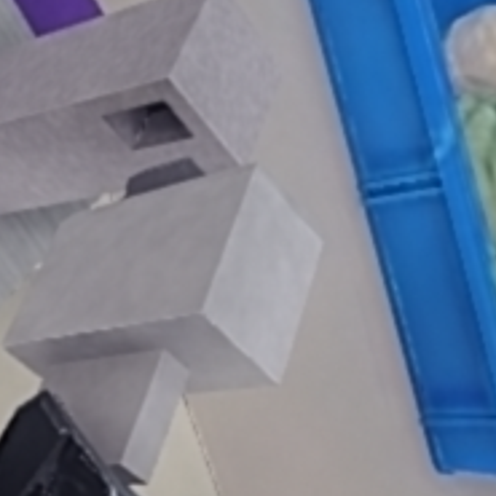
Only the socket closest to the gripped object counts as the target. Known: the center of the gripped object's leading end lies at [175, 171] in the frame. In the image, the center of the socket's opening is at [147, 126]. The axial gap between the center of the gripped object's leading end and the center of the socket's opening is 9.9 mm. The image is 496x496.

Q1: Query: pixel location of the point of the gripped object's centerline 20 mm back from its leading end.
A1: [136, 261]

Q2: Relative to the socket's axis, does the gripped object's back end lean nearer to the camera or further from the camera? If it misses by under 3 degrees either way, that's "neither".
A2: neither

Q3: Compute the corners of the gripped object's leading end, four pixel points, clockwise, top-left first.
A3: [139, 167], [189, 151], [212, 175], [161, 189]

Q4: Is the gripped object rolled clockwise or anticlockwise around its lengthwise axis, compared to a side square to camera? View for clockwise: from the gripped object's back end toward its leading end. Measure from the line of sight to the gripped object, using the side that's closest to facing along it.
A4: clockwise

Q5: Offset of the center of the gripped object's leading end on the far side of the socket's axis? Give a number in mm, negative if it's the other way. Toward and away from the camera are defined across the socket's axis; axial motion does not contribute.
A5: -5.0

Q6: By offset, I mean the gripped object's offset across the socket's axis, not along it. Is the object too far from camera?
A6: No

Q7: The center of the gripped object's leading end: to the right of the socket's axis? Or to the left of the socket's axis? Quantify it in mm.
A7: 8.0 mm right

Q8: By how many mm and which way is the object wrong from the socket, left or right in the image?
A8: 8.0 mm right

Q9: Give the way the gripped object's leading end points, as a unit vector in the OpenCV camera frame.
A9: [0.32, -0.75, 0.57]

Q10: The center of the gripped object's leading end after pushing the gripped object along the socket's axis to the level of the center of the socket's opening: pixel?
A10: [193, 130]

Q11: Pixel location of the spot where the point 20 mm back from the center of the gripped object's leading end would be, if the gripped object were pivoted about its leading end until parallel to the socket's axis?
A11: [134, 261]
